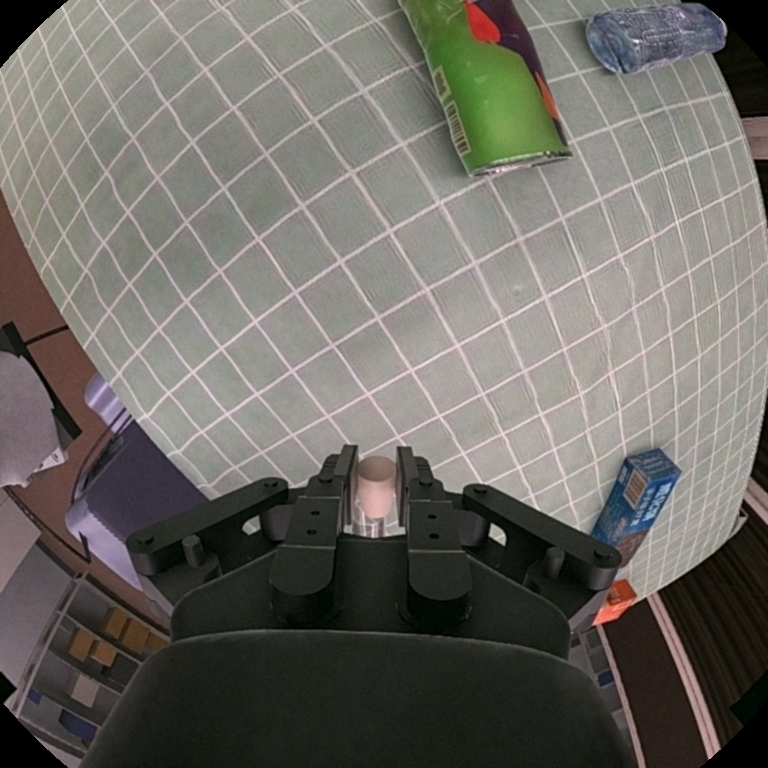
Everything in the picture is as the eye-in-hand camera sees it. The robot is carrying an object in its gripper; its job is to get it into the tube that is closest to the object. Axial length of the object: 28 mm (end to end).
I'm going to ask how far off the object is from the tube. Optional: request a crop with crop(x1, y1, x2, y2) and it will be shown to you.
crop(330, 460, 430, 560)
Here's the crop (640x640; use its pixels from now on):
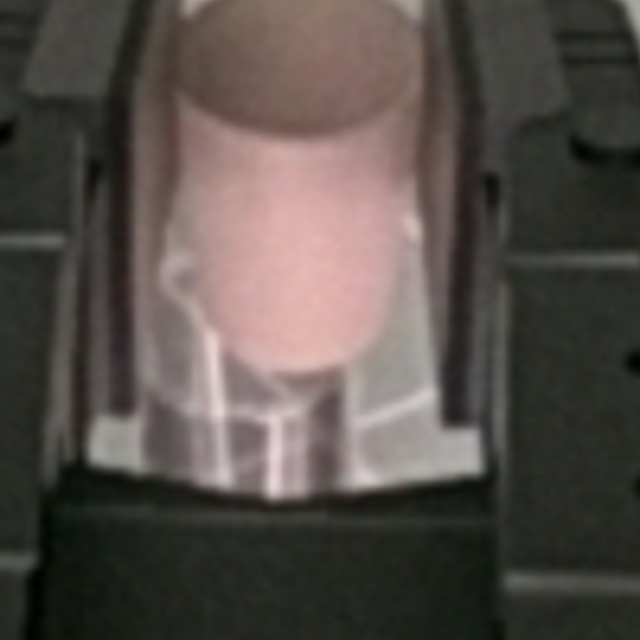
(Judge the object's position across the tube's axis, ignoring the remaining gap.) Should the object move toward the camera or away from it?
away
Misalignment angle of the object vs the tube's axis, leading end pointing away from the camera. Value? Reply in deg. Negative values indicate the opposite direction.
+0.1
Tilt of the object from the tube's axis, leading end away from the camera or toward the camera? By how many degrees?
0.1° away
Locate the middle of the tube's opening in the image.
(243, 324)
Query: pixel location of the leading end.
(295, 303)
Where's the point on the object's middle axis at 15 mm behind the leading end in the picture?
(297, 174)
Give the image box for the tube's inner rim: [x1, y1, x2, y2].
[138, 249, 347, 403]
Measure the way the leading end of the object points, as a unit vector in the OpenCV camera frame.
[-0.03, 0.88, 0.47]
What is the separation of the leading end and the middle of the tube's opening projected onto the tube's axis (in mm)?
5
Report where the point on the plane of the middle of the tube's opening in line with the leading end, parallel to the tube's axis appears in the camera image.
(295, 339)
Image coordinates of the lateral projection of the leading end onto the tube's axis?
(242, 288)
